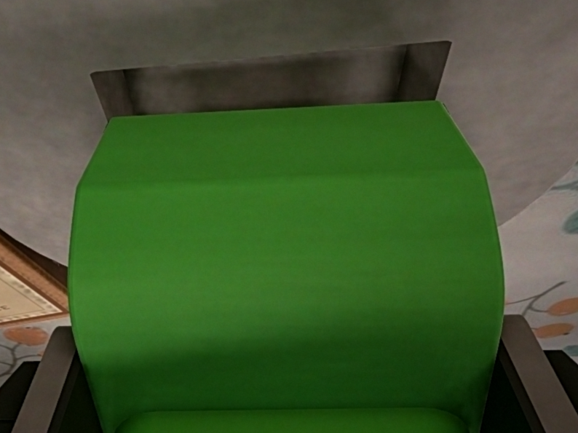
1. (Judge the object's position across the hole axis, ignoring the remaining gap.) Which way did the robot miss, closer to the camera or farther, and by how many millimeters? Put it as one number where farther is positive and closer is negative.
+6.2 mm
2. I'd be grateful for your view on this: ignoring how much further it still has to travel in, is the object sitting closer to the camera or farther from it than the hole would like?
farther
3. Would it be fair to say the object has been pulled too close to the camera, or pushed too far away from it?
pushed
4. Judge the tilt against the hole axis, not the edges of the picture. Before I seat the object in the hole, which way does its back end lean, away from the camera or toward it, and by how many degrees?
Toward the camera, by 22 degrees.
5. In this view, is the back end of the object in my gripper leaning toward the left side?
Yes
